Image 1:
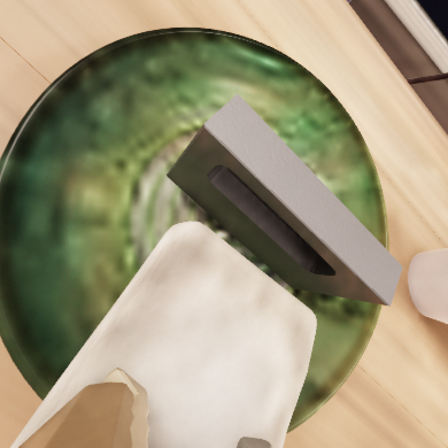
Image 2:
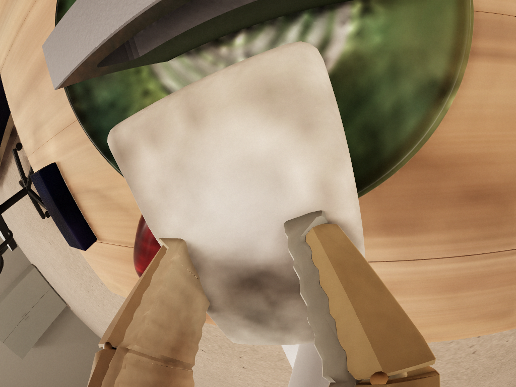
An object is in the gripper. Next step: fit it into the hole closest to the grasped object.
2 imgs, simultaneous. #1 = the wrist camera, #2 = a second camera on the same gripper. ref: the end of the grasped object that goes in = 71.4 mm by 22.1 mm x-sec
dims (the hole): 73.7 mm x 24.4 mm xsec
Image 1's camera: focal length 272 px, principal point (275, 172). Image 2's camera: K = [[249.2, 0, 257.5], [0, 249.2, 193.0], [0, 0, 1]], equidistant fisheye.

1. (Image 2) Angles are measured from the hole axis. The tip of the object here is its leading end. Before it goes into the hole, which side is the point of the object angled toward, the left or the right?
It's angled toward the left.
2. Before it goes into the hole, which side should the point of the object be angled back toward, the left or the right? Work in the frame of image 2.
It should be angled back toward the right.
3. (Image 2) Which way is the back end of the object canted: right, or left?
It's canted right.
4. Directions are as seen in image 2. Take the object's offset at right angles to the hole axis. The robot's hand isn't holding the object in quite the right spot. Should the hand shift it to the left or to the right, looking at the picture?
It should shift it to the right.
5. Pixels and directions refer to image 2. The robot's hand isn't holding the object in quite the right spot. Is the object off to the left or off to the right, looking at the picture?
It's off to the left.
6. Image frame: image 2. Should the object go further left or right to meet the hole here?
right
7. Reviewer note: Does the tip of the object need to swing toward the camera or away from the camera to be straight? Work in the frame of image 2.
The tip needs to swing 6° toward the camera.
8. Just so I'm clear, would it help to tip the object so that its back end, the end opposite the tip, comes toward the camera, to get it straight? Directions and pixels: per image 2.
No
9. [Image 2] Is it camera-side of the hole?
Yes.
